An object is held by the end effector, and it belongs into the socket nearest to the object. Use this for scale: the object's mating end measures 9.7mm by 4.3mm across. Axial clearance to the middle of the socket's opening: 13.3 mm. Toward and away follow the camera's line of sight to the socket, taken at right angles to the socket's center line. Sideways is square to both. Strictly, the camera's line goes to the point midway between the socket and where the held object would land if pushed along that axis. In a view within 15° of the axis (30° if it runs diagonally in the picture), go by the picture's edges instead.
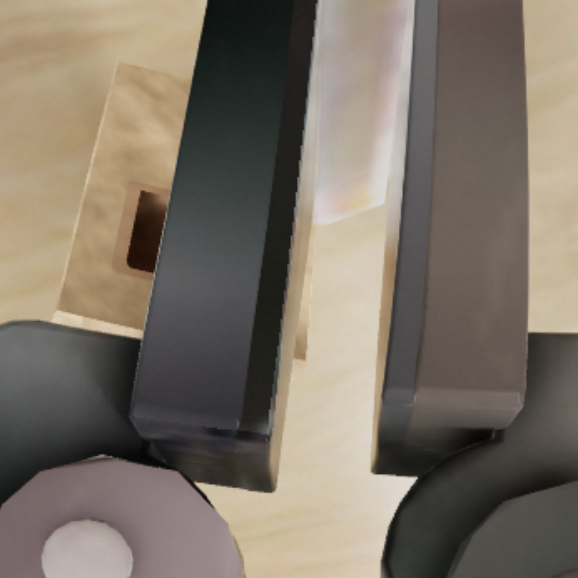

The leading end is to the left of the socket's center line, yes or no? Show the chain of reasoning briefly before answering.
Leading end at [333, 206], socket at [202, 243]
Gap along the axis ≈ 13.3 mm
Pushed straight in, it lands at [299, 262]
Its miss has a component of 94.5 px to the right
Scale that way ≈ 9.32 px/mm
Offset = 94.5 / 9.32 = 10.1 mm
=> no
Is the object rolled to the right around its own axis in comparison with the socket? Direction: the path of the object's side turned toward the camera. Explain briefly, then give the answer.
Across its leading end, its midline runs from [288, 219] to [377, 192]
Matched to the socket, that would run from [286, 203] to [380, 208]
So it's rolled about 24° to the right
=> yes
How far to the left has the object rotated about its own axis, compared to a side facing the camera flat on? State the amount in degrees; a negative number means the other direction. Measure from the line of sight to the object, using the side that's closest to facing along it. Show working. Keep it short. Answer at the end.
Across its leading end, its midline runs from [288, 219] to [377, 192]
Square to the camera, that would run from [286, 204] to [380, 207]
So it's rolled about 23° to the right
=> -23
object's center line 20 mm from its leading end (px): [338, 89]
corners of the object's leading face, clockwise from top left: [281, 202], [369, 175], [385, 209], [296, 237]
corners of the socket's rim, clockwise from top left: [140, 190], [276, 219], [268, 296], [125, 266]
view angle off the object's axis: 30°
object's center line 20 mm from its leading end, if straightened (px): [398, 94]
